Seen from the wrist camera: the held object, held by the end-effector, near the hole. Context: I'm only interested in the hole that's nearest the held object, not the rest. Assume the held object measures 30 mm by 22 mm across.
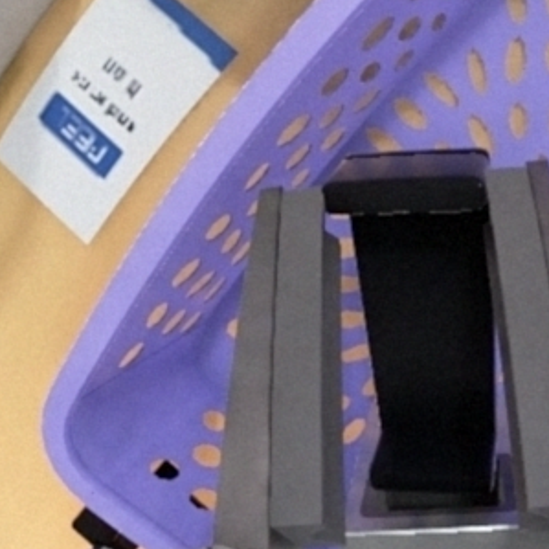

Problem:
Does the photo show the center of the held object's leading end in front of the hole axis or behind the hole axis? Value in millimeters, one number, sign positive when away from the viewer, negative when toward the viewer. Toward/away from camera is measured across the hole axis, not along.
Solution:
5
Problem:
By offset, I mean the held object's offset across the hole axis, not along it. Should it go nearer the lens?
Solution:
Yes
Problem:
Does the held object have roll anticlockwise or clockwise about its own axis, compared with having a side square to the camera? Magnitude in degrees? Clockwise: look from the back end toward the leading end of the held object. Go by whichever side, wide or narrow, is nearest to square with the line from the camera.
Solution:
Clockwise, 10°
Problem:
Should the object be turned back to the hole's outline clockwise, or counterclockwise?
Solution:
counterclockwise
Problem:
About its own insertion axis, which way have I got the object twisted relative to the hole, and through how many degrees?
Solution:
Clockwise, through 7 degrees.
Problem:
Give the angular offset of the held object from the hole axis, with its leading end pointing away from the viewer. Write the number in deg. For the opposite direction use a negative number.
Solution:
12
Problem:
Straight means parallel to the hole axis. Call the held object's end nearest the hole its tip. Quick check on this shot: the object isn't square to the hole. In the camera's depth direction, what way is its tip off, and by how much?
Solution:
Away from the camera, 12°
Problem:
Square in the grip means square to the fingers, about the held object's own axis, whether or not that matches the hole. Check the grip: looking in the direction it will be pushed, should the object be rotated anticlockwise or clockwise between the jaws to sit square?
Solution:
It should be rotated anticlockwise between the jaws.
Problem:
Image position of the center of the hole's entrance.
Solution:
[439, 483]
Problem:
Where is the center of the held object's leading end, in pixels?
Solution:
[435, 465]
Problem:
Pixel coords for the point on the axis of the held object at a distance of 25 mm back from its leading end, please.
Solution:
[428, 383]
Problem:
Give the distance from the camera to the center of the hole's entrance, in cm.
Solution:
16.0 cm
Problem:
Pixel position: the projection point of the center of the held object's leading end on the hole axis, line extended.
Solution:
[439, 474]
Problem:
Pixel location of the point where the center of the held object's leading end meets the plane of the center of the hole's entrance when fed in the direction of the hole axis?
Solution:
[436, 474]
